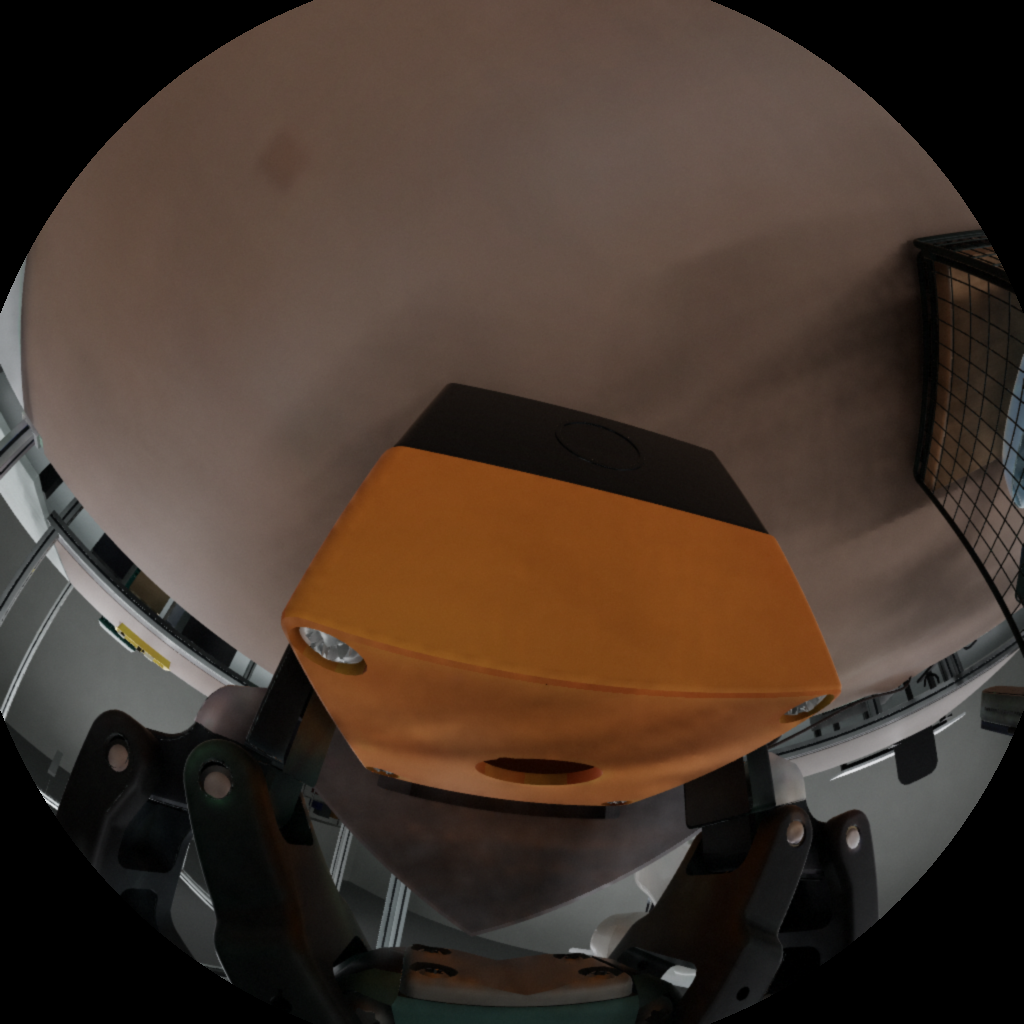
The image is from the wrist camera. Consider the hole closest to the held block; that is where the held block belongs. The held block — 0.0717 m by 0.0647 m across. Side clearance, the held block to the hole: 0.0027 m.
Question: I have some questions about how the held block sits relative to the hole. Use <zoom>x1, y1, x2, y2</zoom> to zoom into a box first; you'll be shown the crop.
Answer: <zoom>90, 320, 660, 890</zoom>
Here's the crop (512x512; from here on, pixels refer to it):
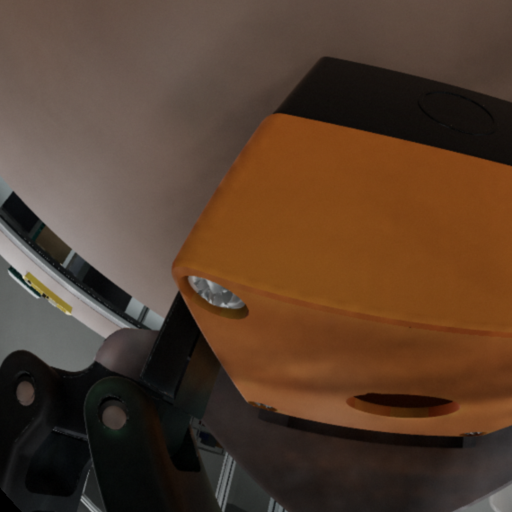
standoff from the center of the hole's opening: 16.1 mm
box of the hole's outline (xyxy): [256, 266, 476, 447]
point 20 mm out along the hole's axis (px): [369, 332]
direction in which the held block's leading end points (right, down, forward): [-0.20, 0.76, 0.62]
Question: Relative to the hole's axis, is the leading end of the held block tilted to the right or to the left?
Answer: left
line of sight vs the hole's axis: 19°
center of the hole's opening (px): [374, 351]
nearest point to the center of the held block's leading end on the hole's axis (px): [370, 336]
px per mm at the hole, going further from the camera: 2.4
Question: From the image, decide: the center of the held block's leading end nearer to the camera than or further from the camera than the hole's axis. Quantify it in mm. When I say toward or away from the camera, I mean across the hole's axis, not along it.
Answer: nearer, 1.3 mm
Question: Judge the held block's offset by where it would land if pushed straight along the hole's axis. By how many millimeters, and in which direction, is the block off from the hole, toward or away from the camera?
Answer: 1.3 mm toward the camera
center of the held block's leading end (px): [379, 337]
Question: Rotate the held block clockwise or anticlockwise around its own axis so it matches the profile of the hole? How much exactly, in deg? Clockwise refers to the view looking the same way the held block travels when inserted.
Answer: clockwise, 1°
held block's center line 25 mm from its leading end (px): [397, 303]
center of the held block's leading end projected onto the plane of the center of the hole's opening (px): [383, 352]
